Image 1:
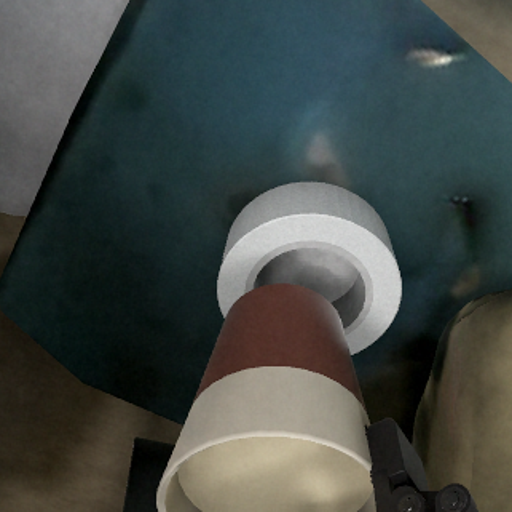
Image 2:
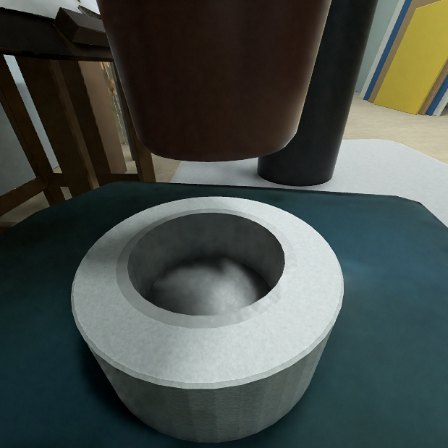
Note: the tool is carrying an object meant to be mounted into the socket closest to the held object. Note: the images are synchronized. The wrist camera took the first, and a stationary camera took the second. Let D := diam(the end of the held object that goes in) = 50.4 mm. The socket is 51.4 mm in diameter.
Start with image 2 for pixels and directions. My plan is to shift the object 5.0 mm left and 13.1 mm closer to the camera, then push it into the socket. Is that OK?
Yes. It's already straight, so go ahead.
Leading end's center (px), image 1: [283, 327]
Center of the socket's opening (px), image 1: [308, 296]
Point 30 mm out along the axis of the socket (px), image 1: [310, 341]
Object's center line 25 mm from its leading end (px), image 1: [281, 374]
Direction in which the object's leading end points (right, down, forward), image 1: [0.03, -0.47, 0.88]
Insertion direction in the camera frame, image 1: [0.02, -0.48, 0.87]
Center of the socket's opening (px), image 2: [205, 250]
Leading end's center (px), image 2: [216, 140]
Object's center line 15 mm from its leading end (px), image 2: [214, 82]
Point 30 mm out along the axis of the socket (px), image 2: [199, 163]
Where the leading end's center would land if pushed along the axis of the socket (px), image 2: [218, 228]
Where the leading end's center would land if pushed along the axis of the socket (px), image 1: [285, 279]

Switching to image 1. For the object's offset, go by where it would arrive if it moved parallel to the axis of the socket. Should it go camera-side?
No.

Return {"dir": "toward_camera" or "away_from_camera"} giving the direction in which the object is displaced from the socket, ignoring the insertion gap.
{"dir": "toward_camera"}
